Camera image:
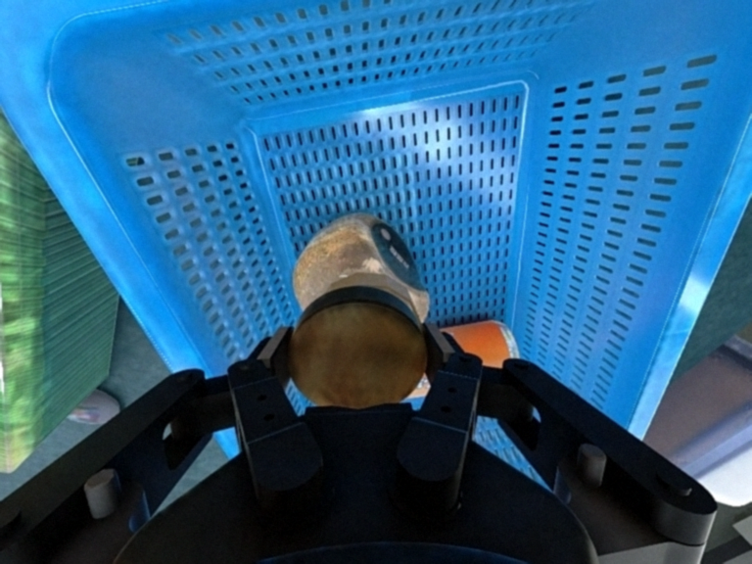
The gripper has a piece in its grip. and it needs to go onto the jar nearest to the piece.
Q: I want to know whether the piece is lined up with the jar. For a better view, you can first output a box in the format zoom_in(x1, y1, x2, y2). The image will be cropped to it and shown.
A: zoom_in(250, 220, 500, 470)
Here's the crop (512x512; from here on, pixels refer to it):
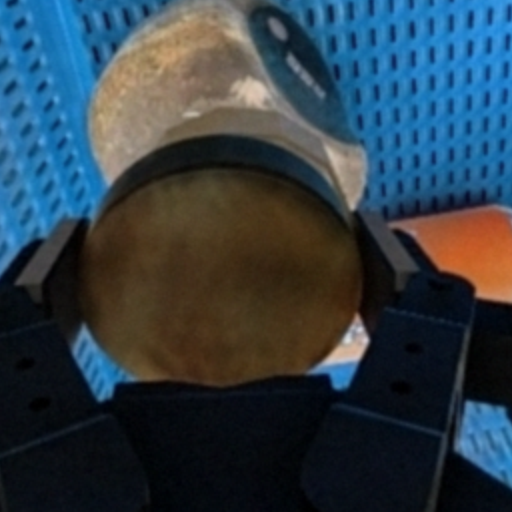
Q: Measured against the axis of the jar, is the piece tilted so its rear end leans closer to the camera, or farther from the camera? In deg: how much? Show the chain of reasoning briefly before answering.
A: If it were straight, the piece would be seen about 39° from end-on
It's seen about 35° from end-on
Its rear end leans 39 - 35 = 4° closer to the camera, so its leading end points farther from the camera
So: closer, 4 degrees
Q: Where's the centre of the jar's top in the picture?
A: (240, 228)
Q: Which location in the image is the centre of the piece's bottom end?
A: (221, 250)
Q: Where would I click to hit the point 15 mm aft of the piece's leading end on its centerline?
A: (221, 288)
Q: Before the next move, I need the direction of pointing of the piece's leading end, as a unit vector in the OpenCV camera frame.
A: [-0.06, -0.39, 0.92]
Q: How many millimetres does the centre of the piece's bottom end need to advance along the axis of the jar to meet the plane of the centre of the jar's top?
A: 7.6 mm
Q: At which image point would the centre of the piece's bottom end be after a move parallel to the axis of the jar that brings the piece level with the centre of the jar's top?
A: (220, 232)
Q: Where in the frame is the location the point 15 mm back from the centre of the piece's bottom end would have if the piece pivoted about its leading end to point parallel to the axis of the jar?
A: (222, 292)
